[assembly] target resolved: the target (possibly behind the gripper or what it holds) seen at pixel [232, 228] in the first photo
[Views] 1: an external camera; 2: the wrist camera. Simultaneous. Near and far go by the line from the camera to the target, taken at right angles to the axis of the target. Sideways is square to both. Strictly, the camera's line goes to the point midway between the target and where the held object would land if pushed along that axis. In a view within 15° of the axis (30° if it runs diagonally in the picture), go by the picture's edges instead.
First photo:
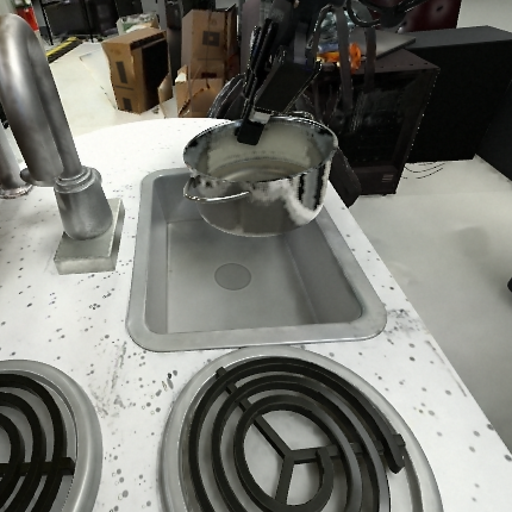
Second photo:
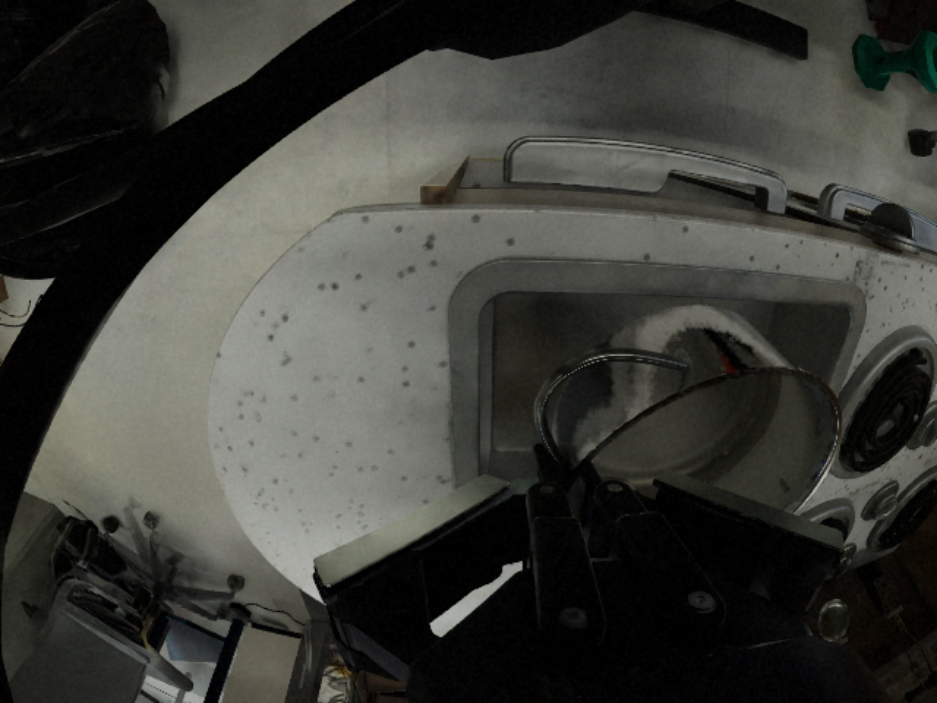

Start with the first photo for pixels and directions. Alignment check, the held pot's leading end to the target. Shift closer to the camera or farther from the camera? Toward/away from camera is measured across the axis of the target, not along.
Closer
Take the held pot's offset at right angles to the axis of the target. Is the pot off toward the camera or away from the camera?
away from the camera
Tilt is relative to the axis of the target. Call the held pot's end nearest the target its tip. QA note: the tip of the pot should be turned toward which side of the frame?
Left
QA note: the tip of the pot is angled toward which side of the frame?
Right
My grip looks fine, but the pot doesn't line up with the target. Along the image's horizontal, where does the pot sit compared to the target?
To the right of it.
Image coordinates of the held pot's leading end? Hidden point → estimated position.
[257, 203]
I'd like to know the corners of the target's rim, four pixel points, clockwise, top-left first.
[153, 175], [286, 164], [369, 320], [144, 334]
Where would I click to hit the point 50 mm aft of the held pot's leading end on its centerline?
[256, 156]
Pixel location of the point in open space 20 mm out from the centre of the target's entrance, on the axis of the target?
[233, 211]
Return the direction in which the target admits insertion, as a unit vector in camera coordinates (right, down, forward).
[0.09, 0.77, 0.63]
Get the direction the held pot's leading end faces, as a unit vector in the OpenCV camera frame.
[0.17, 0.78, 0.61]
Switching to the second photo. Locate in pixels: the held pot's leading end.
[665, 403]
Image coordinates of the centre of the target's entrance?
[677, 428]
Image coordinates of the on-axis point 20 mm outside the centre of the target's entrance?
[690, 451]
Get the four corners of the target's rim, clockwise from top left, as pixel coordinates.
[478, 291], [855, 307], [773, 500], [478, 528]
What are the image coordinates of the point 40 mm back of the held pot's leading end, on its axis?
[692, 462]
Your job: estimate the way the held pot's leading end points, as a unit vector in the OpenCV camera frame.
[0.04, -0.54, 0.84]
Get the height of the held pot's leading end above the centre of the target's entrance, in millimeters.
12.9 mm
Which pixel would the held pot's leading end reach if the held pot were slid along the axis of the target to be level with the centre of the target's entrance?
[656, 389]
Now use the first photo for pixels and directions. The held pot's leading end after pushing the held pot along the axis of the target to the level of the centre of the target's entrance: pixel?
[257, 214]
